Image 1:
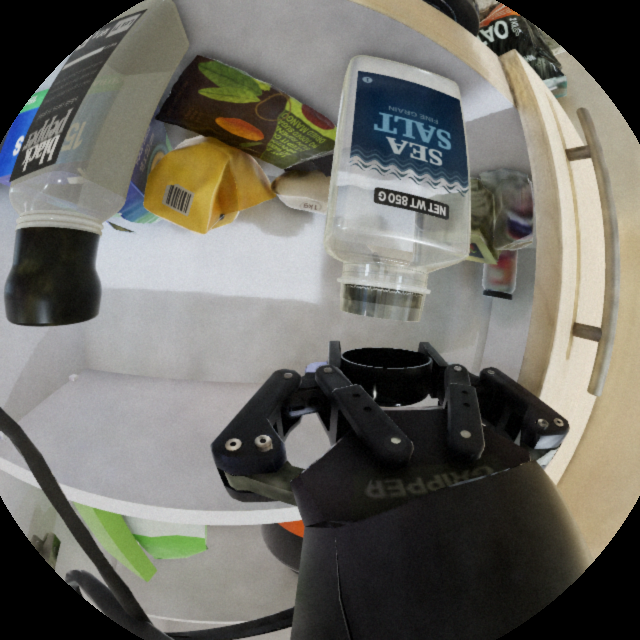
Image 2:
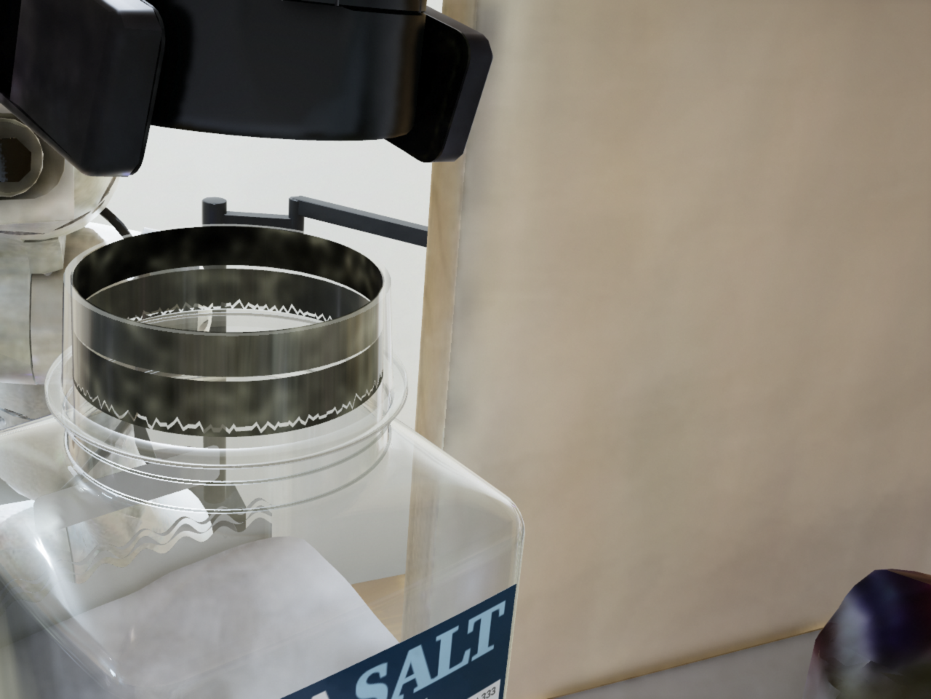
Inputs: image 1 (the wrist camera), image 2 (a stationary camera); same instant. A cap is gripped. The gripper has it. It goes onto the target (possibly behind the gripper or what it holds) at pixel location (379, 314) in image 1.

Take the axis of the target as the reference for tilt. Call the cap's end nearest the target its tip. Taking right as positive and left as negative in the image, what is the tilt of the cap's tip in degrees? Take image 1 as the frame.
-6°
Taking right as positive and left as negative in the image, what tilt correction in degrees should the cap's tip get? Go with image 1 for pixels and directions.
6°
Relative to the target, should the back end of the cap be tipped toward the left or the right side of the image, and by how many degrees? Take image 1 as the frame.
Toward the left side, 6 degrees
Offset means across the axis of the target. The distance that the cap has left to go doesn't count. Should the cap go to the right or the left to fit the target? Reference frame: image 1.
It should go to the left.
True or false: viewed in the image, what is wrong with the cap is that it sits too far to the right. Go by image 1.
True
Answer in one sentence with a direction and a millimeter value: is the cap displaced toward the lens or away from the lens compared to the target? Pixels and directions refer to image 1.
It is displaced 6.1 mm toward the lens.
